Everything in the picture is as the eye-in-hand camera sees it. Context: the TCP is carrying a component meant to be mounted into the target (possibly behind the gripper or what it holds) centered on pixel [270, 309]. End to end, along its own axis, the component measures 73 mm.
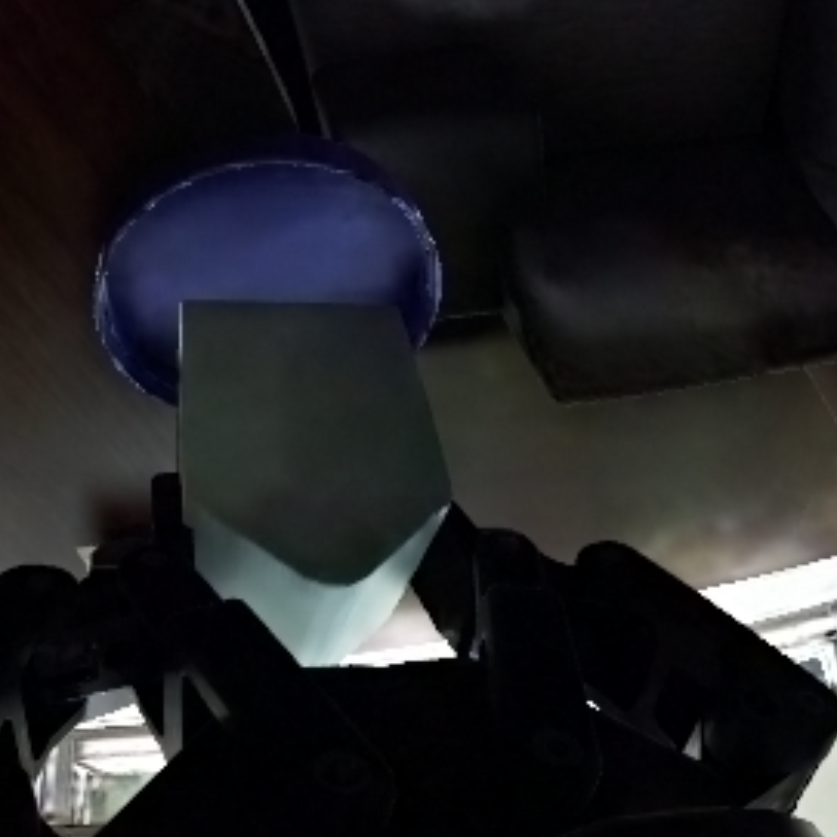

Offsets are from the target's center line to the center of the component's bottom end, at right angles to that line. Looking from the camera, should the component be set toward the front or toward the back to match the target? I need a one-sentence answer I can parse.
It should be set toward the front.
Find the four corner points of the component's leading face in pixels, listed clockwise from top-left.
(179, 298), (398, 303), (357, 442), (175, 441)
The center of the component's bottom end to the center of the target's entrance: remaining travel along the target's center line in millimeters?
21.7 mm
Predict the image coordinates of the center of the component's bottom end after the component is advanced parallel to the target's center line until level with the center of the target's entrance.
(271, 320)
